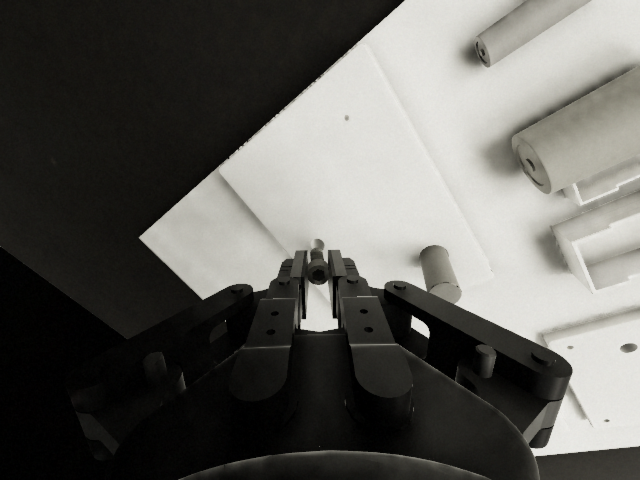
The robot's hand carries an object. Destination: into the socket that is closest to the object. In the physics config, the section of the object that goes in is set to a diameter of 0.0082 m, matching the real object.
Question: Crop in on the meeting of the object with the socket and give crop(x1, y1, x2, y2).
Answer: crop(260, 200, 360, 300)
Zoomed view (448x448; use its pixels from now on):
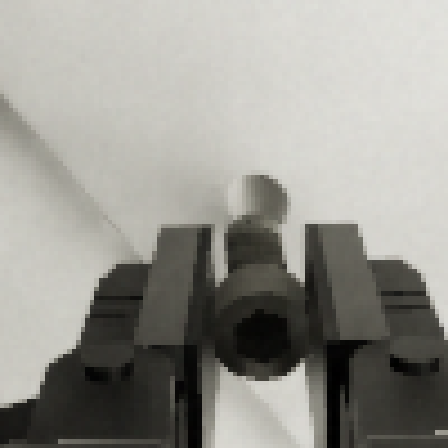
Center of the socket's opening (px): [258, 201]
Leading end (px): [253, 238]
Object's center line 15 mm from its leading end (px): [258, 287]
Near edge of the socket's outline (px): [267, 176]
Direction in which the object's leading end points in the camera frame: [-0.05, -0.39, 0.92]
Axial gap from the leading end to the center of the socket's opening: 5.9 mm
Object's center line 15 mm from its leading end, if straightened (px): [231, 297]
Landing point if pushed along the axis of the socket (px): [261, 217]

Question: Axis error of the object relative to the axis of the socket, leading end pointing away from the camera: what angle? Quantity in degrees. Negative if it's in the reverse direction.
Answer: 11

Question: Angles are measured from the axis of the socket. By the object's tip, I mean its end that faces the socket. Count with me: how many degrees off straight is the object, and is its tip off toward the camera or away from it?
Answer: 11 degrees, away from the camera.

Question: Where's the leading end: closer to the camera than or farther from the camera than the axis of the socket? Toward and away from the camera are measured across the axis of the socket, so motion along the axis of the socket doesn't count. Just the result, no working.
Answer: Farther

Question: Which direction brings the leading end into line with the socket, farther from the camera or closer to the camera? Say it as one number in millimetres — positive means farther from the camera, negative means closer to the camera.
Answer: -2.4

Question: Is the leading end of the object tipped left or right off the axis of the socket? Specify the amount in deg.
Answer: 11° left

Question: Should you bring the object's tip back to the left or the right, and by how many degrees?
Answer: The right, 11°
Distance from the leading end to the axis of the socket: 2.8 mm
